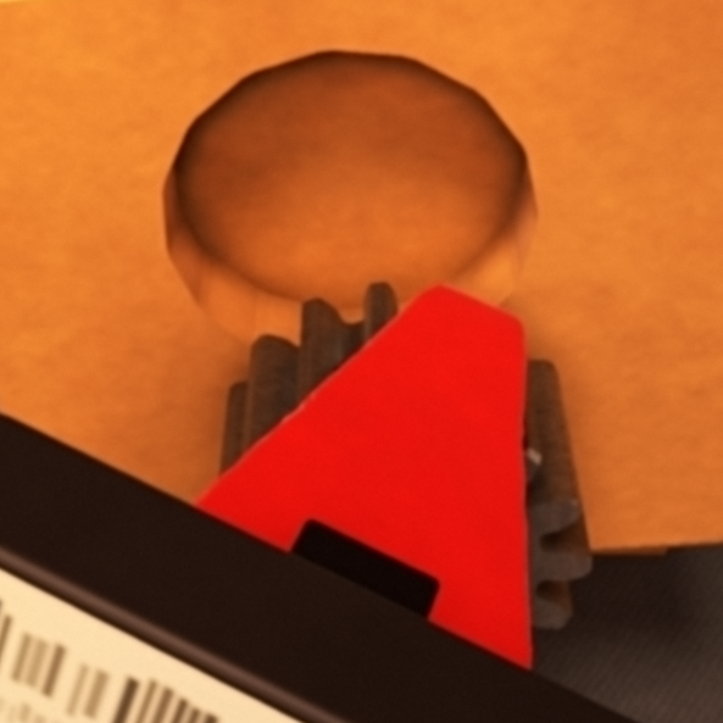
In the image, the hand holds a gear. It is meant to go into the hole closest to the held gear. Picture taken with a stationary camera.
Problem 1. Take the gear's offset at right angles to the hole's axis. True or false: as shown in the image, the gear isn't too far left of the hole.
True
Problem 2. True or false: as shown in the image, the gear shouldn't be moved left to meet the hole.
False
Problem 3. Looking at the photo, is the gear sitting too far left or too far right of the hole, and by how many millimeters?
Too far right, 5.0 mm
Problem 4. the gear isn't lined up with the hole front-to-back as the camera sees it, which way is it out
back, away from the camera
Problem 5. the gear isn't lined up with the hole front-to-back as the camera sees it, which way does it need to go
forward, toward the camera
